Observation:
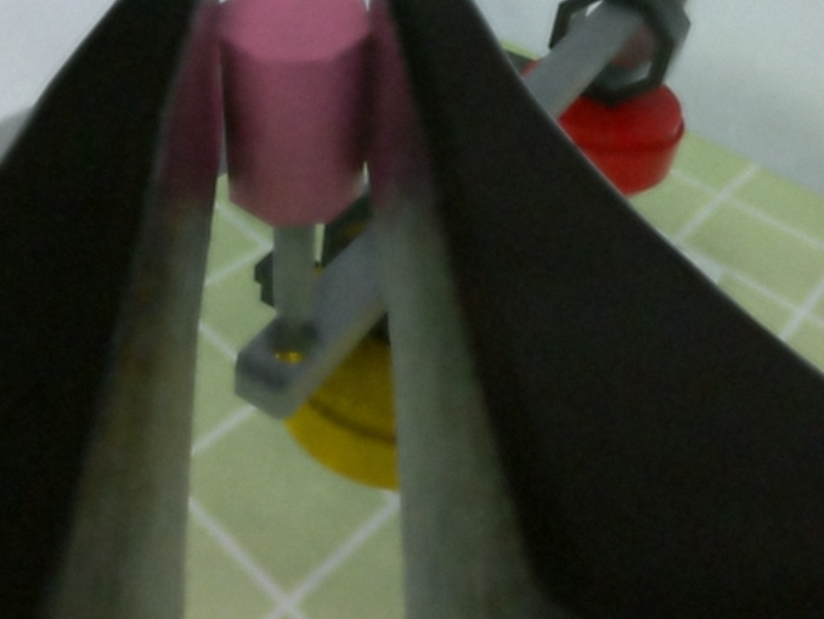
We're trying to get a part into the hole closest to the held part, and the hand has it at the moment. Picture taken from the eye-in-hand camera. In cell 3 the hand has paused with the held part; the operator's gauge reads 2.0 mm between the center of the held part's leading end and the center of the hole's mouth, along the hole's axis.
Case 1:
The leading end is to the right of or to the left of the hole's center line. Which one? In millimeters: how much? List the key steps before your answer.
Leading end at (293, 325), hole at (292, 340)
Gap along the axis ≈ 2.0 mm
Pushed straight in, it lands at (292, 336)
Its miss has a component of 0.2 px to the right
Scale that way ≈ 7.46 px/mm
Offset = 0.2 / 7.46 = 0.0 mm
Final answer: 0.0 mm
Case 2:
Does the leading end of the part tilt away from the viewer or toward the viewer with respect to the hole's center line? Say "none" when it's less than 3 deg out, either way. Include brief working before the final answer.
Leading end at (293, 325)
30 mm back along its center line: (294, 154)
If it were straight, that would be at (309, 142)
The difference has a component of 11.8 px toward the viewer
At about 5.18 px/mm, that's 11.8 / 5.18 = 2.3 mm
Its top leans asin(2.3 / 30) = 4° that way, so its leading end points away from the viewer
Final answer: away
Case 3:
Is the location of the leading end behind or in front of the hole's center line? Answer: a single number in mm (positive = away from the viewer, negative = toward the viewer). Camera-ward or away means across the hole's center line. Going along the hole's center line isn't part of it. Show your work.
Leading end at (293, 325), hole at (292, 340)
Gap along the axis ≈ 2.0 mm
Pushed straight in, it lands at (292, 336)
Its miss has a component of 3.8 px away from the viewer
Scale that way ≈ 5.65 px/mm
Offset = 3.8 / 5.65 = 0.7 mm
Final answer: 0.7
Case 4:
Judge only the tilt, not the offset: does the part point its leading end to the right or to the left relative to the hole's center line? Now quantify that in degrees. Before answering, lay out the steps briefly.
Leading end at (293, 325)
30 mm back along its center line: (294, 154)
If it were straight, that would be at (309, 142)
The difference has a component of 14.0 px to the left
At about 8.86 px/mm, that's 14.0 / 8.86 = 1.6 mm
Its top leans asin(1.6 / 30) = 3° that way, so its leading end points to the right
Final answer: 3 deg right
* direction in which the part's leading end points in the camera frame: [-0.04, 0.77, 0.64]
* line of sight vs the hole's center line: 42 deg
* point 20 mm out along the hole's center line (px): (301, 226)
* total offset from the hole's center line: 0.7 mm
